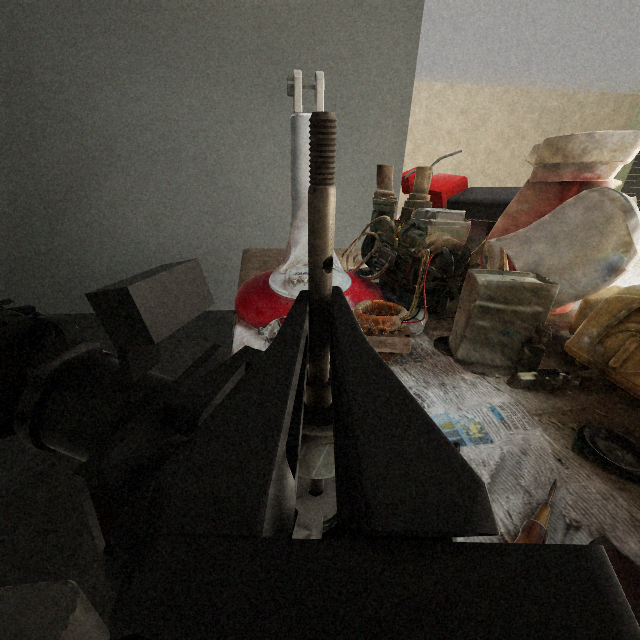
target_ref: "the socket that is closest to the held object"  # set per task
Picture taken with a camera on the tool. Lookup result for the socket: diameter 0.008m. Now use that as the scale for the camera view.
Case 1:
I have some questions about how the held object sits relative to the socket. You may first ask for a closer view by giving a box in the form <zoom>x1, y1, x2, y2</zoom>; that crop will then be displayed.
<zoom>250, 440, 350, 540</zoom>
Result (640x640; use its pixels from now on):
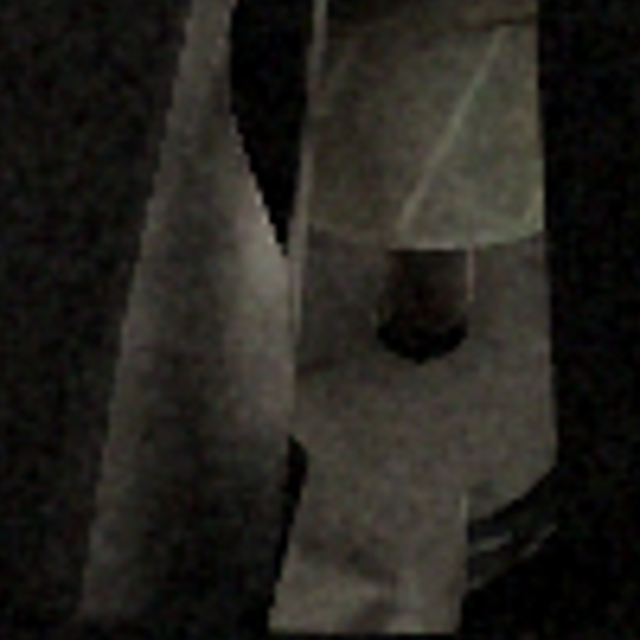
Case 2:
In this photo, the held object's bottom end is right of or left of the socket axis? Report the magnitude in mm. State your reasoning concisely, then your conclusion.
Leading end at [426, 289], socket at [421, 316]
Gap along the axis ≈ 4.5 mm
Pushed straight in, it lands at [426, 322]
Its miss has a component of 4.3 px right
Scale that way ≈ 11.4 px/mm
Offset = 4.3 / 11.4 = 0.4 mm
Answer: right, 0.4 mm
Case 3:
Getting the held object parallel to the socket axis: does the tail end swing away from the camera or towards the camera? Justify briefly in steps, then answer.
If it were straight, the held object would be seen about 34° from end-on
It's seen about 30° from end-on
Its tail end leans 34 - 30 = 4° towards the camera, so its leading end points away from the camera
Answer: away
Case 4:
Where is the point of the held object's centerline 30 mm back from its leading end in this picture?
[430, 66]
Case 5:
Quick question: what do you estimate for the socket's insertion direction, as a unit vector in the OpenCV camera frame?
[-0.02, 0.90, 0.44]
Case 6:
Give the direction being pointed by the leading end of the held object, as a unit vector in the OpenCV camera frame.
[-0.02, 0.87, 0.50]
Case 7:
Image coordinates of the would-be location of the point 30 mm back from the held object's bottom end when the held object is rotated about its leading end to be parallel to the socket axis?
[432, 44]
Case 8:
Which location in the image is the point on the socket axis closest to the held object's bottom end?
[422, 282]
